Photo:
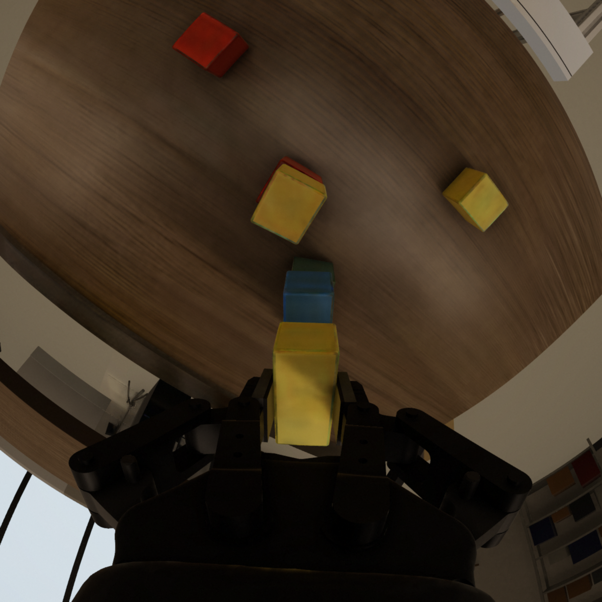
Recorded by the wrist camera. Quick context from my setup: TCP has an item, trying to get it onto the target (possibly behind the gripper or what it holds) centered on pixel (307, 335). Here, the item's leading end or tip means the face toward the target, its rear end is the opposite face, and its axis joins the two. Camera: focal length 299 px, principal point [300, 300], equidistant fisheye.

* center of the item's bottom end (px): [305, 371]
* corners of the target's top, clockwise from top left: [281, 293], [334, 294], [328, 370], [284, 368]
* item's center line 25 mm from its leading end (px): [304, 400]
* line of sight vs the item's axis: 34.8 deg
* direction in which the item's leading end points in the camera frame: [0.04, -0.36, 0.93]
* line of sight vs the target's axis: 38.7 deg
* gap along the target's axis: 26.6 mm
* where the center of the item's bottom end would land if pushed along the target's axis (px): [307, 341]

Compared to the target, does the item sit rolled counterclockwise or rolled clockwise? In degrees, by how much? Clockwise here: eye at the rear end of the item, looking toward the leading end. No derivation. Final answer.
clockwise, 0.7 deg

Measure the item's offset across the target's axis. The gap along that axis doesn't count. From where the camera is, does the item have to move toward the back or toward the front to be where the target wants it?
front

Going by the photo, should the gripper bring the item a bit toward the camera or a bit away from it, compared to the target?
A bit toward the camera, 4.5 mm.

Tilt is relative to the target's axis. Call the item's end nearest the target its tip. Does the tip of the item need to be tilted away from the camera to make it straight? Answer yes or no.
no

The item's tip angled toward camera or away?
away
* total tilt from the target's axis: 10.8 deg
